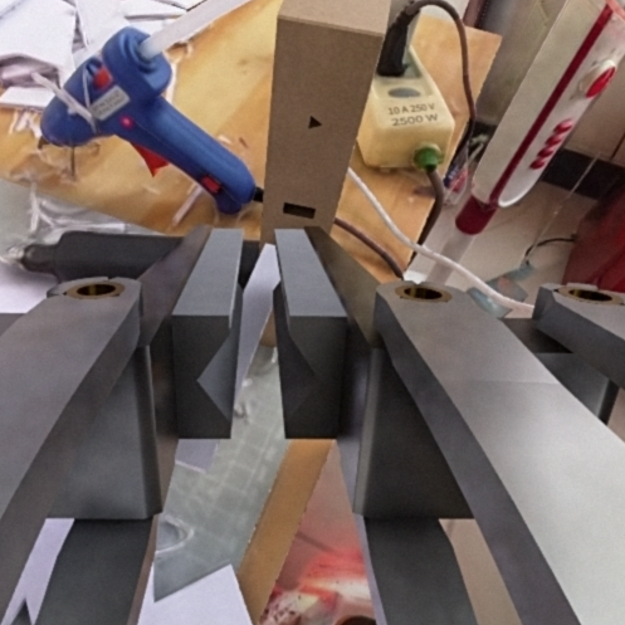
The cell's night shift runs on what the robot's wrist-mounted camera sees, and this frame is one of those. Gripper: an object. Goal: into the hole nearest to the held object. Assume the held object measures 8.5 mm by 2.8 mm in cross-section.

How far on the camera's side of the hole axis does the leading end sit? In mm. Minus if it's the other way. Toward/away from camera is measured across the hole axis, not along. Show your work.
Leading end at (279, 249), hole at (298, 210)
Gap along the axis ≈ 20.6 mm
Pushed straight in, it lands at (292, 199)
Its miss has a component of 9.0 px closer to the camera
Scale that way ≈ 2.27 px/mm
Offset = 9.0 / 2.27 = 4.0 mm
=> 4.0
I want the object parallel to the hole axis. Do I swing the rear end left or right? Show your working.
Leading end at (279, 249)
50 mm back along its center line: (216, 399)
If it were straight, that would be at (236, 411)
The difference has a component of 21.7 px left
At about 4.3 px/mm, that's 21.7 / 4.3 = 5.0 mm
Its rear end leans asin(5.0 / 50) = 6° that way, so its leading end points right
=> Right
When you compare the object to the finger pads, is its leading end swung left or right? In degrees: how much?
Right, 18 degrees
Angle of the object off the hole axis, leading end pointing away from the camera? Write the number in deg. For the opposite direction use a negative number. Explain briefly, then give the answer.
Leading end at (279, 249)
50 mm back along its center line: (216, 399)
If it were straight, that would be at (236, 411)
The difference has a component of 4.8 px closer to the camera
At about 1.41 px/mm, that's 4.8 / 1.41 = 3.4 mm
Its rear end leans asin(3.4 / 50) = 4° that way, so its leading end points farther from the camera
=> 4
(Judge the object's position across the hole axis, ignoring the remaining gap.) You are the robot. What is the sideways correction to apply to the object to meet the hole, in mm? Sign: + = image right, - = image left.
+2.7 mm
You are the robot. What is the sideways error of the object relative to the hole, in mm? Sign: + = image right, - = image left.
-2.7 mm
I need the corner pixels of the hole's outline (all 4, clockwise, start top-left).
(283, 202), (315, 208), (313, 219), (281, 212)
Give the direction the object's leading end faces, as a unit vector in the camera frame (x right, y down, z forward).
[0.31, -0.77, 0.57]
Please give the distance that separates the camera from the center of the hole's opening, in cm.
15.1 cm
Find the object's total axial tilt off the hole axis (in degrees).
7 degrees
